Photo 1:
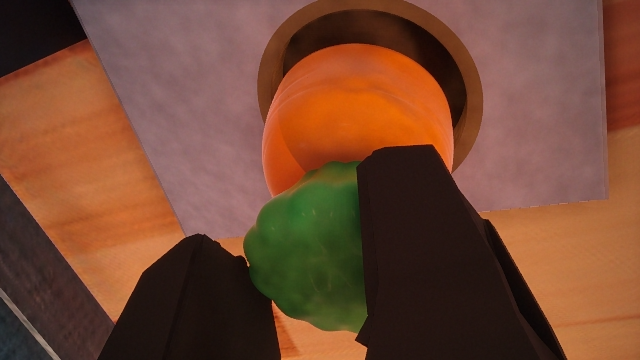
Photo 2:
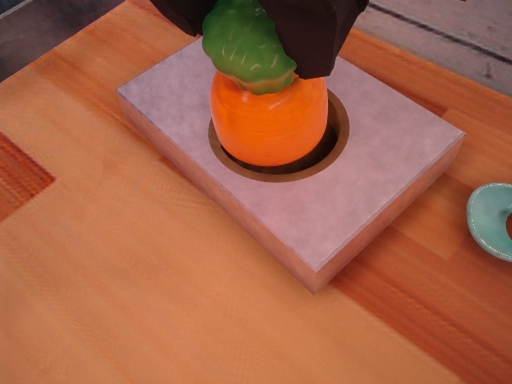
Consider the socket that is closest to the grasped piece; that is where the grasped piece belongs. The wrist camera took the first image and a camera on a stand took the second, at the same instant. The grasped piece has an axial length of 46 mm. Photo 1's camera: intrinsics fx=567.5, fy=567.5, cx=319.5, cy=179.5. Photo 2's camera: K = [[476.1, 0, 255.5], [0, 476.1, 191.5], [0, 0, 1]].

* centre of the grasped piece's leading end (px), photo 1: [359, 125]
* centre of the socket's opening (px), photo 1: [363, 108]
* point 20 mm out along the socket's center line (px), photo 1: [347, 155]
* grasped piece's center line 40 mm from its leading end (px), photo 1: [338, 263]
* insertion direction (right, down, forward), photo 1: [0.21, -0.54, 0.82]
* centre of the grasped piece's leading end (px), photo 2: [270, 119]
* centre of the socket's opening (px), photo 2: [277, 124]
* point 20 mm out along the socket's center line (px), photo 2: [275, 79]
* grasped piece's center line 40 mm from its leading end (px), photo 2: [258, 26]
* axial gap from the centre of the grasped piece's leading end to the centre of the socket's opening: 3.3 mm
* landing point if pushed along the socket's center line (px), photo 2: [271, 126]
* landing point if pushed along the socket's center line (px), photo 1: [361, 118]
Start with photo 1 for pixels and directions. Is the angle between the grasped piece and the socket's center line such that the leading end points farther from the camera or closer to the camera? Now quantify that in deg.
closer, 3.5°
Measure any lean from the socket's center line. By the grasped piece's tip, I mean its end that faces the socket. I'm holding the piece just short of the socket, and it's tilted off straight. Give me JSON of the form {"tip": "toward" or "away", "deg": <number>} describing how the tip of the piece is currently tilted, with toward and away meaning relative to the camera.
{"tip": "toward", "deg": 3.5}
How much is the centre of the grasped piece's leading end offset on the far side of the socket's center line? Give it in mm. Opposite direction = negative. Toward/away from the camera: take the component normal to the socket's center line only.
2.3
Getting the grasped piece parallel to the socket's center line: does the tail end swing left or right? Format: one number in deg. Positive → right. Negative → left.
-5.3
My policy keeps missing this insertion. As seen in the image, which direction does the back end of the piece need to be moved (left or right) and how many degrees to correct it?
Left, 5.3 degrees
